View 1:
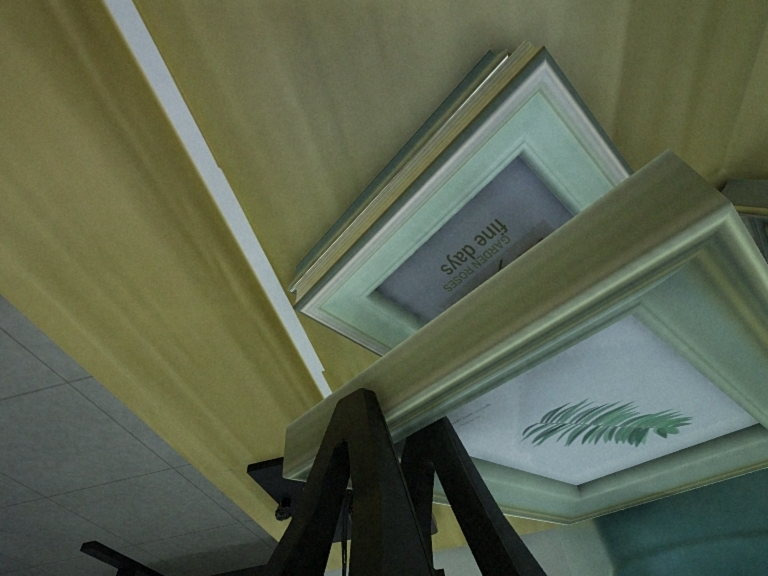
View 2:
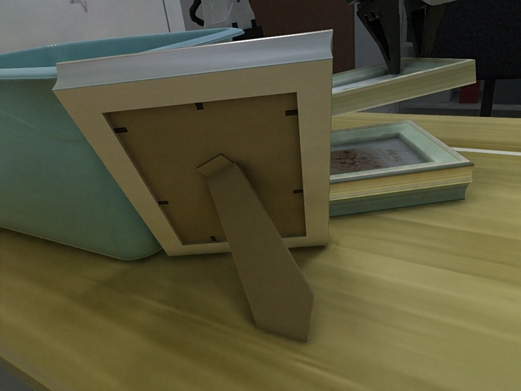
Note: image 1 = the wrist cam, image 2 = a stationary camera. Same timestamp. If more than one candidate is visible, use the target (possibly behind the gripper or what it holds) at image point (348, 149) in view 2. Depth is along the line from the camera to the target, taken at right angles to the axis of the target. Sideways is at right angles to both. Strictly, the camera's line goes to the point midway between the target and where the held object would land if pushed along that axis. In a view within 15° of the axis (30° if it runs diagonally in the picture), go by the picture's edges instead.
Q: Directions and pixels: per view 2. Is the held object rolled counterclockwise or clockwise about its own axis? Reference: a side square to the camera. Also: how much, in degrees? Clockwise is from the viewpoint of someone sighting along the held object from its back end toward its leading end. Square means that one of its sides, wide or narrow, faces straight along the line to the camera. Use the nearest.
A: counterclockwise, 14°
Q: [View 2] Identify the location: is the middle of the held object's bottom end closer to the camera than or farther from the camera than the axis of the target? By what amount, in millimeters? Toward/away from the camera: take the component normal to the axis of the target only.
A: farther, 2.2 mm
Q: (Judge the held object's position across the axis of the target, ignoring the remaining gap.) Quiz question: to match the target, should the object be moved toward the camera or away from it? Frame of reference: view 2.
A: Toward it
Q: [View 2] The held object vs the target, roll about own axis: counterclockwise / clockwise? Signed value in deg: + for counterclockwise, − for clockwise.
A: 2
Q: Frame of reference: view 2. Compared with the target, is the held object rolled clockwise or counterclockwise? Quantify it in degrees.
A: counterclockwise, 2°
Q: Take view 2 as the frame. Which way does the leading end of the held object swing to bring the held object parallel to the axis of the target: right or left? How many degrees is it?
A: left, 7°
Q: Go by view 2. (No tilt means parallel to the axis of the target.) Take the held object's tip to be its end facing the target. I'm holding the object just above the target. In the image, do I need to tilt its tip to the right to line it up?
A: No
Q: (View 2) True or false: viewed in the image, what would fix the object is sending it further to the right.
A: True
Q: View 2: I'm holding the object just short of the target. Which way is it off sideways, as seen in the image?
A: Left.
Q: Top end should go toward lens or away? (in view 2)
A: toward
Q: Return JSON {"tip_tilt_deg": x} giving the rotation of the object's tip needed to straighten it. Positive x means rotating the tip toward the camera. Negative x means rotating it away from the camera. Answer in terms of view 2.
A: {"tip_tilt_deg": -5}
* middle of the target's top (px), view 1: [533, 315]
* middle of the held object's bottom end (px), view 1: [581, 409]
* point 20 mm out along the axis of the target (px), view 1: [550, 344]
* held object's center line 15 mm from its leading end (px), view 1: [597, 445]
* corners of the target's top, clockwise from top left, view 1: [548, 52], [737, 318], [527, 438], [295, 311]
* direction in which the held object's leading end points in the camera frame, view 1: [-0.09, -0.73, 0.68]
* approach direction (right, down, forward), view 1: [-0.09, -0.62, 0.78]
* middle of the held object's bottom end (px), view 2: [341, 100]
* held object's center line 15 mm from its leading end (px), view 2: [339, 85]
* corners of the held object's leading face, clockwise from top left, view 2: [245, 112], [405, 74], [476, 82], [253, 136]
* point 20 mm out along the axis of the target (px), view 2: [348, 130]
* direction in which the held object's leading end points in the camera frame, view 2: [0.22, 0.91, 0.34]
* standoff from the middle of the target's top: 51.7 mm
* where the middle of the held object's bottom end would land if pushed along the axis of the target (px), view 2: [342, 148]
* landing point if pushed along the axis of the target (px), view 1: [533, 323]
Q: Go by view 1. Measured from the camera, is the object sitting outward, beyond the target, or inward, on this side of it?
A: Outward
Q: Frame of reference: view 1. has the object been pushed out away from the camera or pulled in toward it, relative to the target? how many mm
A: pushed out away from the camera, 5.7 mm
